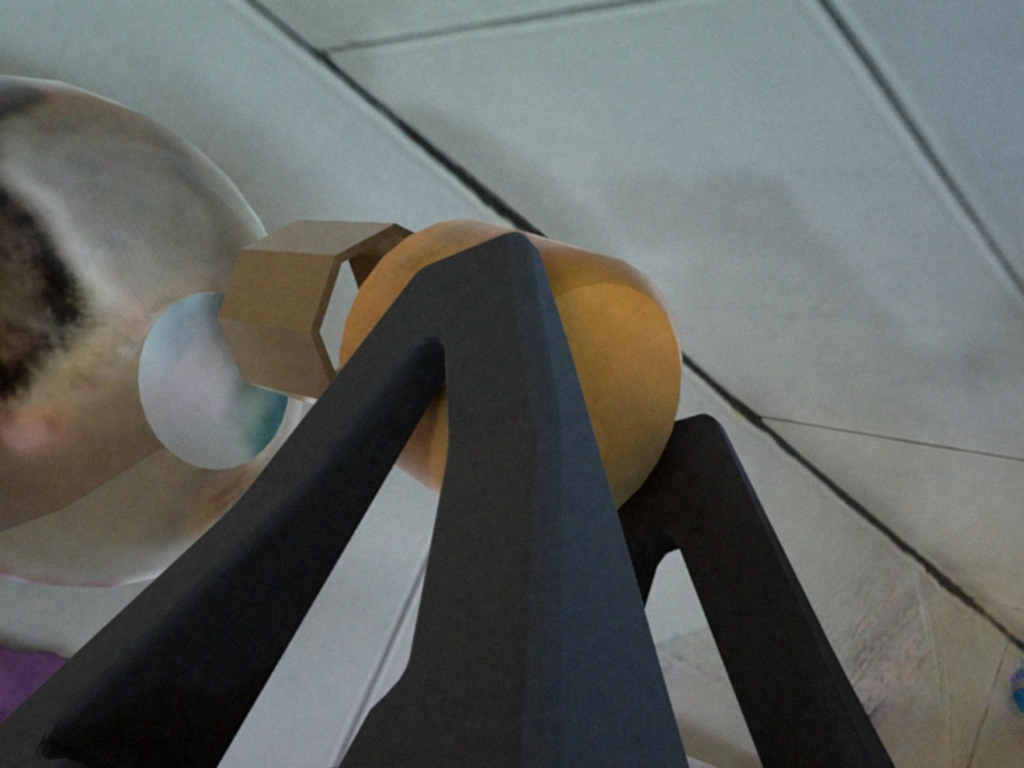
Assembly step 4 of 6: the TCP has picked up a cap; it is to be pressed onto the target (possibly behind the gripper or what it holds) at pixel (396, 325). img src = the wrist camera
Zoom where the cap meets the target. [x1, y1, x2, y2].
[170, 110, 690, 630]
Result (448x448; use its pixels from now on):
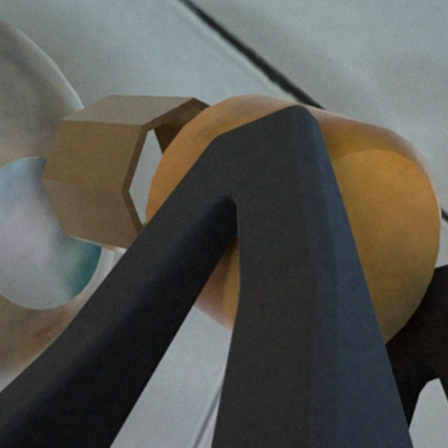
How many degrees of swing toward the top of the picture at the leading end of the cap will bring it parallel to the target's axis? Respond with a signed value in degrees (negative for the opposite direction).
-10.9
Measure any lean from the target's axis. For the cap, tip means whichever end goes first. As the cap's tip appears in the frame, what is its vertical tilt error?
Tip tilted up
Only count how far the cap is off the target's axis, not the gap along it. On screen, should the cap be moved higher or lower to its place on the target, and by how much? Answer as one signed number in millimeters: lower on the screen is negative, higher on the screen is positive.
+2.0 mm
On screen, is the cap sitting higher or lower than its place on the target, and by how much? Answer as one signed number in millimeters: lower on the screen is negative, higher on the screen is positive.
-2.0 mm
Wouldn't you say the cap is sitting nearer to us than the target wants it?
Yes
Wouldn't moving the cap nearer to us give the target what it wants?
No
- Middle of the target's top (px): (195,185)
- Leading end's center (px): (245,205)
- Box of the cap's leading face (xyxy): [145, 92, 333, 310]
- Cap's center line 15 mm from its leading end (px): (303,235)
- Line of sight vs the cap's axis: 36.8°
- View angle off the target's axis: 37.2°
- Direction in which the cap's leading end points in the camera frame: [-0.57, -0.30, 0.76]
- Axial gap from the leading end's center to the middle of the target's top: 16.9 mm
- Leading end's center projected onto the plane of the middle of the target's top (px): (178,195)
